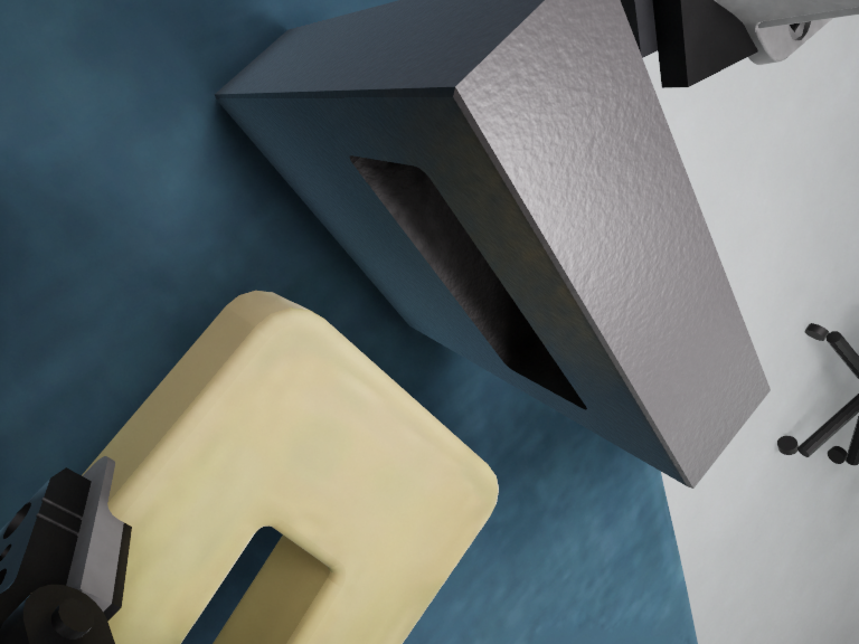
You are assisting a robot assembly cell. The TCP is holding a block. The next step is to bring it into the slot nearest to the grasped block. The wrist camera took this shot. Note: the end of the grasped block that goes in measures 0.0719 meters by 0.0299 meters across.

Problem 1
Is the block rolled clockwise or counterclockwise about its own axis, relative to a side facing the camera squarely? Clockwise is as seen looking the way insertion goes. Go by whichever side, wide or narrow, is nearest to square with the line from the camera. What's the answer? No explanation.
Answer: Clockwise

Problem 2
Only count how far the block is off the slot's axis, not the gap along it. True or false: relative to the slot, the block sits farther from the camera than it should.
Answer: True

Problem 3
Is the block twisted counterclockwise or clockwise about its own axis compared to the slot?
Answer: Counterclockwise

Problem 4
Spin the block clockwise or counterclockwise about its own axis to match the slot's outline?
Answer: Clockwise

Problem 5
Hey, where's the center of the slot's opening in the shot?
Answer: (475, 291)

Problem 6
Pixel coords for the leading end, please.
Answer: (388, 383)

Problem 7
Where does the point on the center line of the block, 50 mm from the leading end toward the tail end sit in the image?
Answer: (239, 569)

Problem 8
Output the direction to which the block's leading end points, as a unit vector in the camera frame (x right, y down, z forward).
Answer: [0.61, -0.76, 0.20]

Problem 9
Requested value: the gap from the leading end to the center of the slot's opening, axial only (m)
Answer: 0.027 m

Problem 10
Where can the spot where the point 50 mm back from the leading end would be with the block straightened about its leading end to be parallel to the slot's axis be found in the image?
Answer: (225, 556)

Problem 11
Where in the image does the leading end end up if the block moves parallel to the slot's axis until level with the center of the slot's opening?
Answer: (466, 299)
